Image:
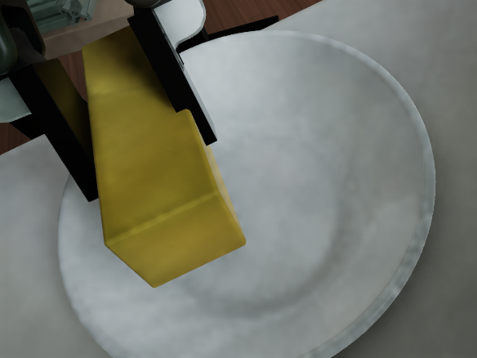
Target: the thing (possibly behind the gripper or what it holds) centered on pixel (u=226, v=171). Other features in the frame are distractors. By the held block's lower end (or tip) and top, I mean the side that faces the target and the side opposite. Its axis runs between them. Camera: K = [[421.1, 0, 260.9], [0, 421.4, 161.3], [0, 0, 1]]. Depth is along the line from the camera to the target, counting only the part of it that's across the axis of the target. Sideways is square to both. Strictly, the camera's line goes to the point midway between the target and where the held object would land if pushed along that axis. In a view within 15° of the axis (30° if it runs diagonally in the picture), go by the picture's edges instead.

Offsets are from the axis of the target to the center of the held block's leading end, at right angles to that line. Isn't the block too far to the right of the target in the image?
No
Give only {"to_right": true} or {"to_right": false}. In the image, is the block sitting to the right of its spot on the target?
{"to_right": false}
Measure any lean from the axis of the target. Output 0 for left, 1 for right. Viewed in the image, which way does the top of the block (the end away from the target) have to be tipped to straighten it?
0
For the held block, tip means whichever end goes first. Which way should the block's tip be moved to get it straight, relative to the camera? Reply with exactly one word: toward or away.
away
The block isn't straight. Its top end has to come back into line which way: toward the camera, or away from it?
toward
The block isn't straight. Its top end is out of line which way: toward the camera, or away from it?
away
